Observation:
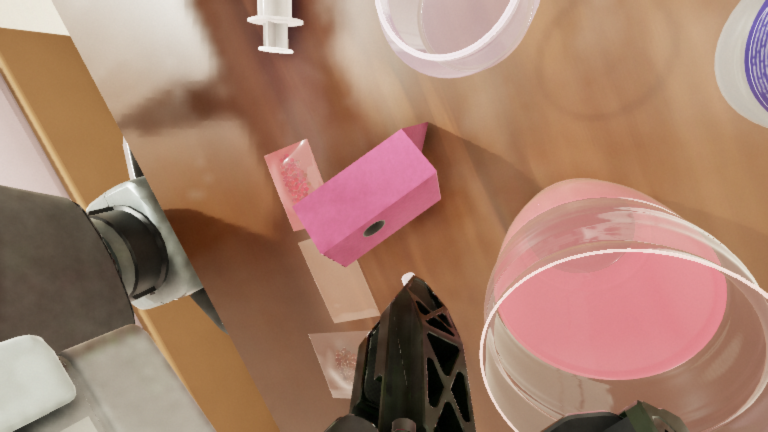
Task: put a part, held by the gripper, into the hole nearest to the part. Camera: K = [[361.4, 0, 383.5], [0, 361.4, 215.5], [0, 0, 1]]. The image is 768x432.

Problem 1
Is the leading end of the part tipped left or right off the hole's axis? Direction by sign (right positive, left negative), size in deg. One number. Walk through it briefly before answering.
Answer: Leading end at [407, 275]
10 mm back along its center line: [416, 295]
If it were straight, that would be at [420, 294]
The difference has a component of 3.5 px left
At about 2.35 px/mm, that's 3.5 / 2.35 = 1.5 mm
Its tail end leans asin(1.5 / 10) = 9° that way, so its leading end points right
Final answer: 9
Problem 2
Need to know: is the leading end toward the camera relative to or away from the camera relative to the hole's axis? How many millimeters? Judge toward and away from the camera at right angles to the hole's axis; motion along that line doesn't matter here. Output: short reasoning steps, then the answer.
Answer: Leading end at [407, 275], hole at [374, 228]
Gap along the axis ≈ 25.1 mm
Pushed straight in, it lands at [376, 231]
Its miss has a component of 3.7 px away from the camera
Scale that way ≈ 0.75 px/mm
Offset = 3.7 / 0.75 = 4.9 mm
Final answer: 4.9 mm away
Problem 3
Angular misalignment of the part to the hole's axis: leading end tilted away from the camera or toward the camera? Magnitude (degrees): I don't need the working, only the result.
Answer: 13° away
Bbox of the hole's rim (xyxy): [363, 220, 384, 236]
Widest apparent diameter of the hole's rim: 25 px
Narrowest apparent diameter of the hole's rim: 9 px
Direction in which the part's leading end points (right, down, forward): [-0.36, -0.74, 0.56]
